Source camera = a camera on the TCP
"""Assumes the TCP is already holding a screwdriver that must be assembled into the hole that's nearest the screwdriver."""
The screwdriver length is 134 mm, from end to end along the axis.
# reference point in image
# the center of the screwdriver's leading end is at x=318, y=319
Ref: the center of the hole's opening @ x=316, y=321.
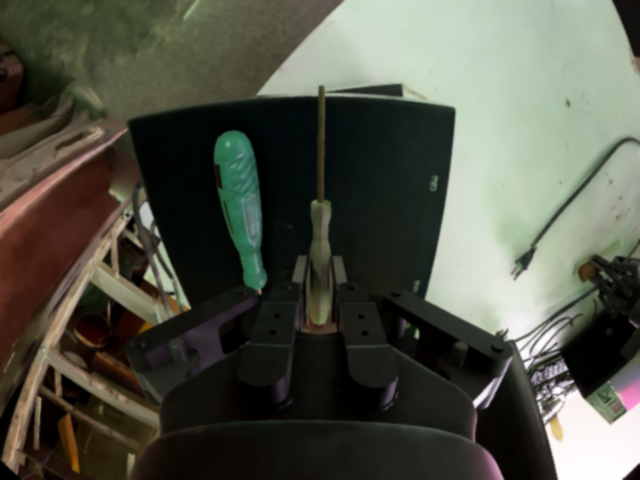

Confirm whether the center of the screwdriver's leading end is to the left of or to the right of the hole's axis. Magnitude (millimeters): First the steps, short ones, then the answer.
Leading end at x=318, y=319, hole at x=316, y=321
Gap along the axis ≈ 2.9 mm
Pushed straight in, it lands at x=318, y=322
Its miss has a component of 2.5 px to the right
Scale that way ≈ 1.57 px/mm
Offset = 2.5 / 1.57 = 1.6 mm
Answer: right, 1.6 mm
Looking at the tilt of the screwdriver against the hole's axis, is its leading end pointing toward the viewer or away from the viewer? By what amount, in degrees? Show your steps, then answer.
Leading end at x=318, y=319
50 mm back along its center line: x=319, y=248
If it were straight, that would be at x=318, y=256
The difference has a component of 9.2 px away from the viewer
At about 1.12 px/mm, that's 9.2 / 1.12 = 8.2 mm
Its back end leans asin(8.2 / 50) = 9° that way, so its leading end points toward the viewer
Answer: toward, 9°
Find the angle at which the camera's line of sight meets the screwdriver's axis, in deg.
50°
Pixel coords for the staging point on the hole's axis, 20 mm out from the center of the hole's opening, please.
x=316, y=300
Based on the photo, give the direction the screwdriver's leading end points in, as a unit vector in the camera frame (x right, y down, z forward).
[-0.01, 0.91, 0.41]
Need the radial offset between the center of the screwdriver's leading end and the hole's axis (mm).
1.7 mm
